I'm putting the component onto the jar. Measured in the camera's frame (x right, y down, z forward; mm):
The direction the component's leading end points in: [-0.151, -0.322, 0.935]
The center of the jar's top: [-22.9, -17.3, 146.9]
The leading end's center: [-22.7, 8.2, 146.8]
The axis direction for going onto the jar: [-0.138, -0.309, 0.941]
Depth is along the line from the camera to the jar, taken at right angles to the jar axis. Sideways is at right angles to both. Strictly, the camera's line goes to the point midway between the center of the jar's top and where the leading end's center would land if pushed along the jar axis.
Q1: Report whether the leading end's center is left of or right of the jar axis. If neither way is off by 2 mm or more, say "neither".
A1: neither
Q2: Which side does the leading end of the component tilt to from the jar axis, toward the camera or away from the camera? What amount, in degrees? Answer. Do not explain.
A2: toward, 0.7°
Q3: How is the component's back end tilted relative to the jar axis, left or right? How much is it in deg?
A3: right, 0.8°
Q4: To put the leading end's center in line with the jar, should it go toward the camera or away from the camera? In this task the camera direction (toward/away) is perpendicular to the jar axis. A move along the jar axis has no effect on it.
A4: toward
